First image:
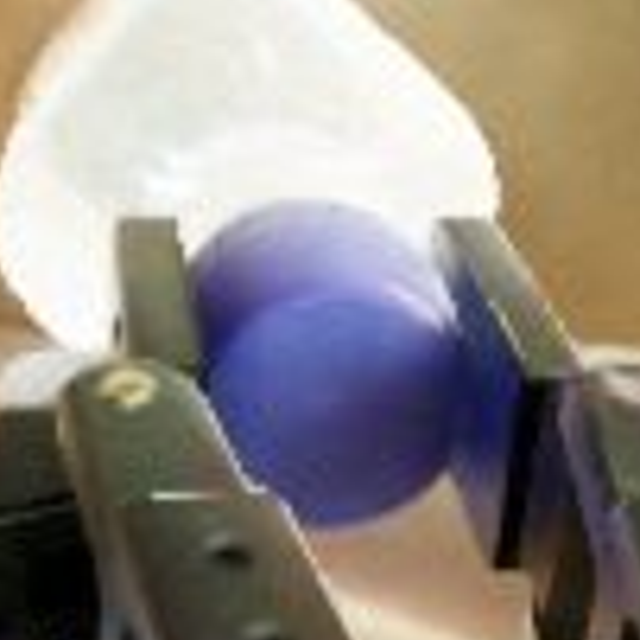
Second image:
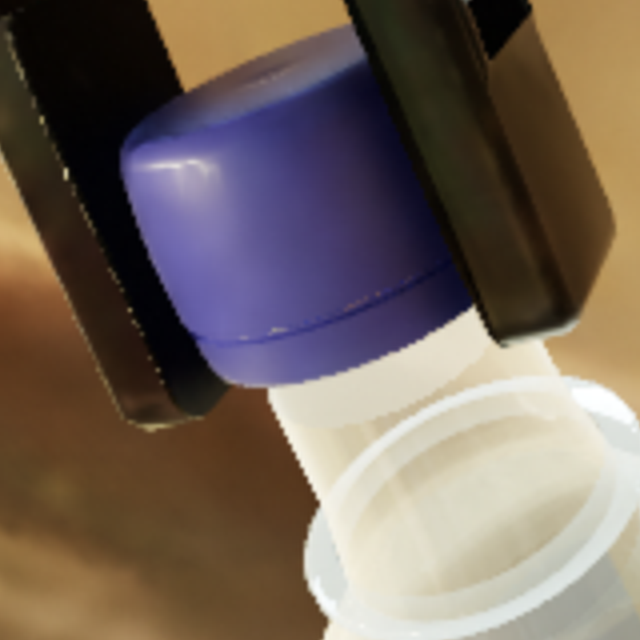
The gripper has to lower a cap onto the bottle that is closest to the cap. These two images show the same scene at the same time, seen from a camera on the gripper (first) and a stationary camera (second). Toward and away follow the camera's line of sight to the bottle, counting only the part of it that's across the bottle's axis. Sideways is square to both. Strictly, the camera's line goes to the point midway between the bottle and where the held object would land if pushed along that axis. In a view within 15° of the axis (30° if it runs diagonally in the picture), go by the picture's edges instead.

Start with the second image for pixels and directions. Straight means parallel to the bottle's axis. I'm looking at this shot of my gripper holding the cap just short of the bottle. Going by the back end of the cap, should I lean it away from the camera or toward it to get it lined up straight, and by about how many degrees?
Toward the camera, 9°
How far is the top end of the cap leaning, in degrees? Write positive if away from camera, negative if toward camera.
+9°
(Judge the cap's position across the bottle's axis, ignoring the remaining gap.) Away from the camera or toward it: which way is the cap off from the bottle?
away
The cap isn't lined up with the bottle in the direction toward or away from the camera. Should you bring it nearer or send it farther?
Nearer
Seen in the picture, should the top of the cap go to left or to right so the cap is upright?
left
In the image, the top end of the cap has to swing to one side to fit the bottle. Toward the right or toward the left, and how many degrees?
Toward the left, 4°
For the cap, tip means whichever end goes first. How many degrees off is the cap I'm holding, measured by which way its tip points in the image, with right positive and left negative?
-4°
